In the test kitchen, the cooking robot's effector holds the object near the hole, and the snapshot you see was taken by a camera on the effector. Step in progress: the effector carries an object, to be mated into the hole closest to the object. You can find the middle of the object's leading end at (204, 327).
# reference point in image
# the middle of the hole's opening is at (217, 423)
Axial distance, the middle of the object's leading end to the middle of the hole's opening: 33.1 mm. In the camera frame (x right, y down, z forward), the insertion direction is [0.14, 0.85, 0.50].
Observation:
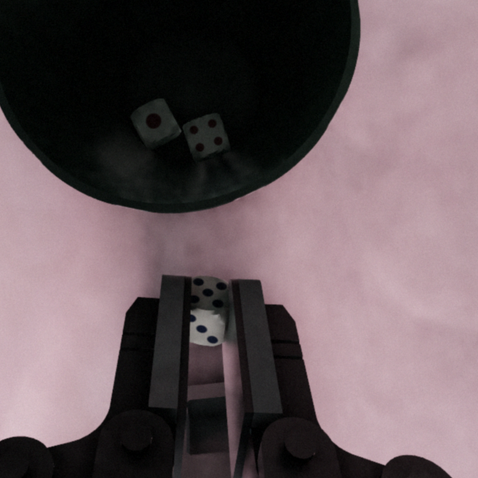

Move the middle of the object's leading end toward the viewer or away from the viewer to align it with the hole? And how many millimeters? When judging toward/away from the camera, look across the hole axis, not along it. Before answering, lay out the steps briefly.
Leading end at (204, 327), hole at (217, 423)
Gap along the axis ≈ 33.1 mm
Pushed straight in, it lands at (219, 417)
Its miss has a component of 5.5 px away from the viewer
Scale that way ≈ 3.2 px/mm
Offset = 5.5 / 3.2 = 1.7 mm
Answer: Toward, 1.7 mm
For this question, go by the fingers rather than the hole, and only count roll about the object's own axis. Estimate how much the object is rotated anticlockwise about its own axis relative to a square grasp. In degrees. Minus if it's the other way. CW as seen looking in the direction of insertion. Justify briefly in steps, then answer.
Across its leading end, its midline runs from (180, 322) to (228, 331)
Square in the fingers, that would run from (179, 326) to (228, 328)
So it's rolled about 10° clockwise
Answer: -10
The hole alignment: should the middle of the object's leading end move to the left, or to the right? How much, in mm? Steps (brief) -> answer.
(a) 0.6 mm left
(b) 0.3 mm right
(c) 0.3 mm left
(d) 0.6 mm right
Leading end at (204, 327), hole at (217, 423)
Gap along the axis ≈ 33.1 mm
Pushed straight in, it lands at (219, 417)
Its miss has a component of 2.3 px to the right
Scale that way ≈ 3.75 px/mm
Offset = 2.3 / 3.75 = 0.6 mm
Answer: a
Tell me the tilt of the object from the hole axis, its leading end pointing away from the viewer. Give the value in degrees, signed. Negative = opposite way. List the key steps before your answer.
Leading end at (204, 327)
10 mm back along its center line: (207, 297)
If it were straight, that would be at (198, 295)
The difference has a component of 2.7 px toward the viewer
At about 2.9 px/mm, that's 2.7 / 2.9 = 0.9 mm
Its tail end leans asin(0.9 / 10) = 5° that way, so its leading end points away from the viewer
Answer: 5
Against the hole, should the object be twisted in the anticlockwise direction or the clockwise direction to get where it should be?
anticlockwise
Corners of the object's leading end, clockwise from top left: (185, 305), (231, 314), (224, 350), (175, 341)
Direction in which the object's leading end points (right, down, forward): [-0.06, 0.82, 0.57]
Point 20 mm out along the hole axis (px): (208, 371)
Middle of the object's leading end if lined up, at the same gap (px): (202, 332)
